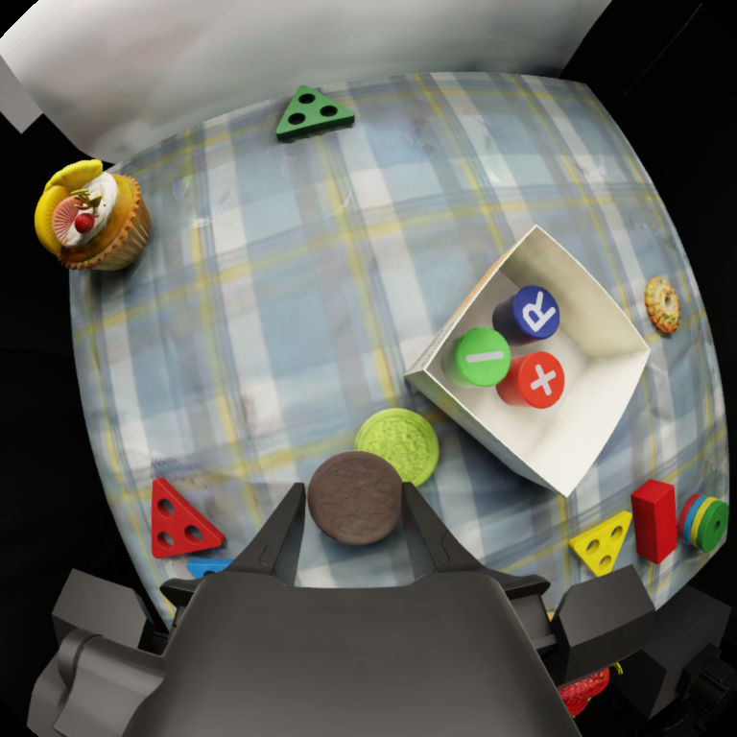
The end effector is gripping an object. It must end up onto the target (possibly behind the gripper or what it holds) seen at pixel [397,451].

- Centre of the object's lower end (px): (356, 496)
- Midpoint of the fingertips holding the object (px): (351, 490)
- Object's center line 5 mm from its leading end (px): (356, 498)
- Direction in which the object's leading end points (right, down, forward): [-0.04, 0.20, 0.98]
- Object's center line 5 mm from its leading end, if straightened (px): (356, 500)
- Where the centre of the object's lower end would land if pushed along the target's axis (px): (356, 486)

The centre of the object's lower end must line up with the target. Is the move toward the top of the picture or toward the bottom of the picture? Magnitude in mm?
Up, 18.6 mm

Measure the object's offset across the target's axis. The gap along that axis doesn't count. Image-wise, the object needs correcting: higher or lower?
Higher

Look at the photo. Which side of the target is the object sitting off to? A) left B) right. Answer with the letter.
A

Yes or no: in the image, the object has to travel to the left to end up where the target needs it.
No

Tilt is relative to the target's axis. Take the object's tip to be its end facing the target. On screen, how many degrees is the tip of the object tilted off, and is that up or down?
7.7°, down

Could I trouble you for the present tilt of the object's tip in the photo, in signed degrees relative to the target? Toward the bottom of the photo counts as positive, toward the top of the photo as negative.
+7.7°
